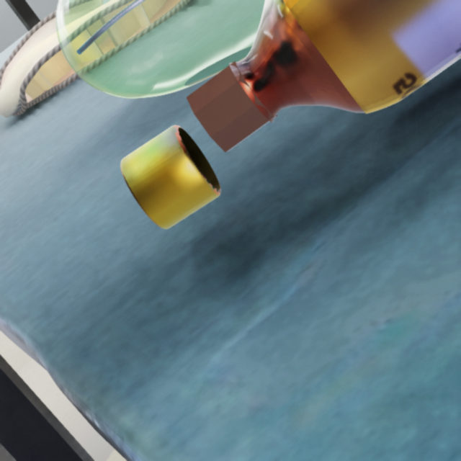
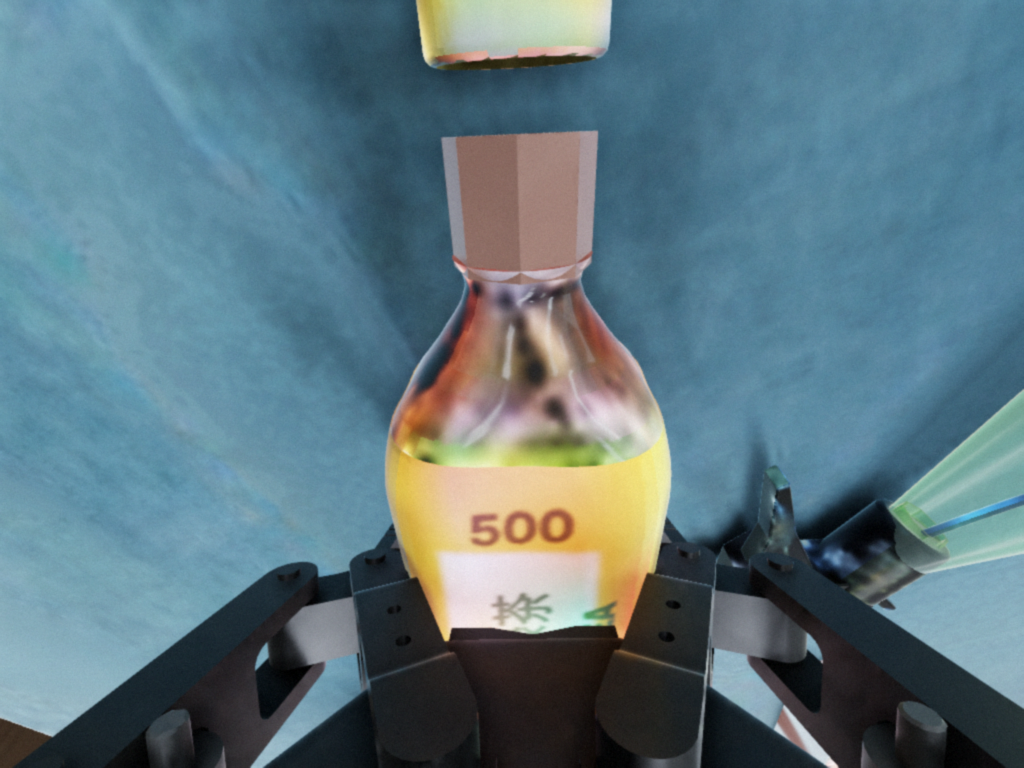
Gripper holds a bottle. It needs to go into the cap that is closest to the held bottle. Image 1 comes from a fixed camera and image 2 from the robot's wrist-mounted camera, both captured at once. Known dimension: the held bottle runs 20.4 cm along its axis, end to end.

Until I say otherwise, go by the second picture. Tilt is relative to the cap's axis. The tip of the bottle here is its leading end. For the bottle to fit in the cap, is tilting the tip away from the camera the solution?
No
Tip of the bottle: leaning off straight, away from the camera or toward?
Away
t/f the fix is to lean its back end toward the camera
false
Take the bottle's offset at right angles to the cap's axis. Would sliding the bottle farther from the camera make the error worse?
No
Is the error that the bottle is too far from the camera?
No
